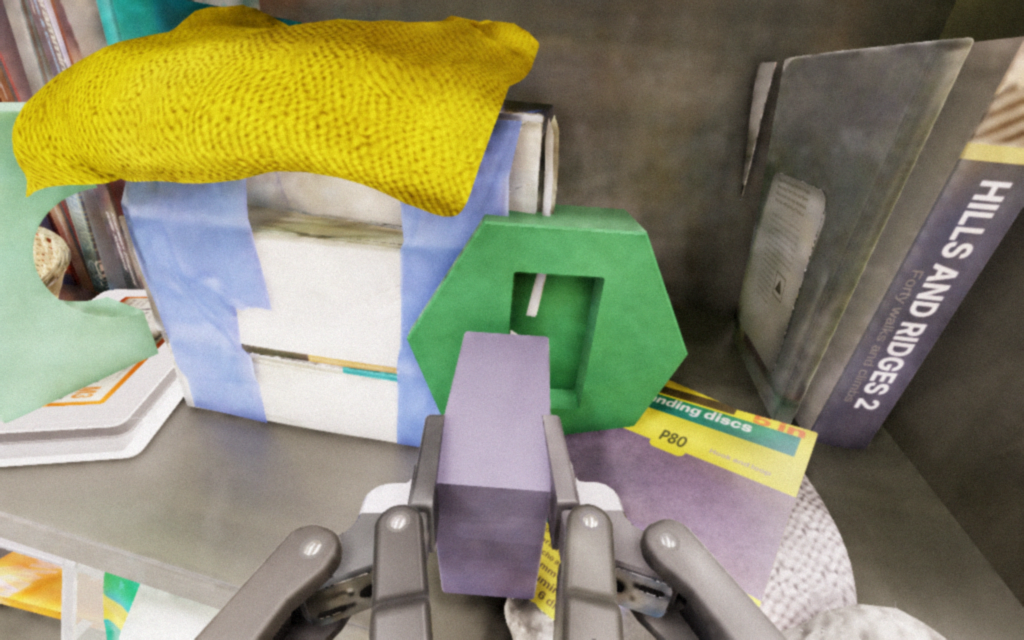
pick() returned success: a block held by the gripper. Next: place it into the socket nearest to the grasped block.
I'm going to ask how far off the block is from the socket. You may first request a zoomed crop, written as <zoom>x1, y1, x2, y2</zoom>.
<zoom>280, 90, 780, 590</zoom>
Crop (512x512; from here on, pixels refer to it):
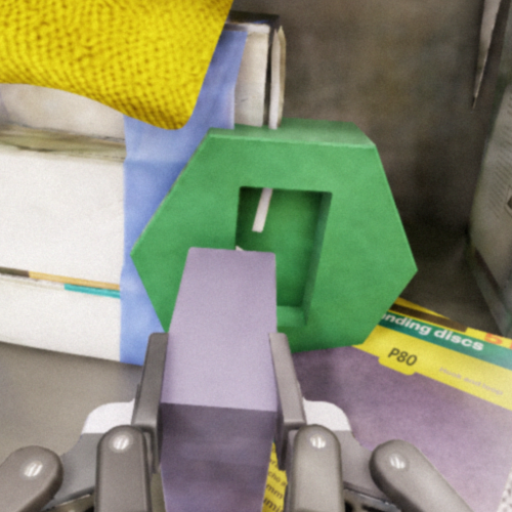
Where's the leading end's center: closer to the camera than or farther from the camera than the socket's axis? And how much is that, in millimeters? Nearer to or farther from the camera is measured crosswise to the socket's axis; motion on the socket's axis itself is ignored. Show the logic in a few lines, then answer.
Leading end at (229, 311), socket at (276, 263)
Gap along the axis ≈ 18.0 mm
Pushed straight in, it lands at (229, 289)
Its miss has a component of 22.2 px farther from the camera
Scale that way ≈ 1.65 px/mm
Offset = 22.2 / 1.65 = 13.5 mm
Answer: farther, 13.5 mm
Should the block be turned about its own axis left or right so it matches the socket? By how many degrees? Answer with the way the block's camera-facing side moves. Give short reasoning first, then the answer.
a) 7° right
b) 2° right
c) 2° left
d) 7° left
Across its leading end, its midline runs from (190, 308) to (268, 314)
Matched to the socket, that would run from (190, 307) to (268, 315)
So it's rolled about 2° left
Answer: b
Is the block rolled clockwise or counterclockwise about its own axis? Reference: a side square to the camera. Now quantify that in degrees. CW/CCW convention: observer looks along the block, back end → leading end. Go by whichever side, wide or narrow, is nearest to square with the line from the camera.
counterclockwise, 3°
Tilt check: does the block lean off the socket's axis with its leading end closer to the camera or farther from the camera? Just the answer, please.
closer
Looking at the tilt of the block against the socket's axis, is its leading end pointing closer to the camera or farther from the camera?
closer
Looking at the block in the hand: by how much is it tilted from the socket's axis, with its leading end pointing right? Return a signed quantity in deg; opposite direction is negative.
5
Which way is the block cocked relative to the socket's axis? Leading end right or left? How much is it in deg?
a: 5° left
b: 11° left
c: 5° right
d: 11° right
c
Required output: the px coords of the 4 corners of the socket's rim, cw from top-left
(239, 186), (332, 192), (306, 327), (228, 323)
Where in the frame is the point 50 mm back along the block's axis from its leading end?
(220, 406)
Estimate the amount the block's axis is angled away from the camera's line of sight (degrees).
46°
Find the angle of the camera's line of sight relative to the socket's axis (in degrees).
33°
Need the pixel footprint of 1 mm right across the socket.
2.0
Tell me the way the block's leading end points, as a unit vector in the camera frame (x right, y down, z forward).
[0.06, -0.58, 0.81]
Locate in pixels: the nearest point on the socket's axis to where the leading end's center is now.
(279, 284)
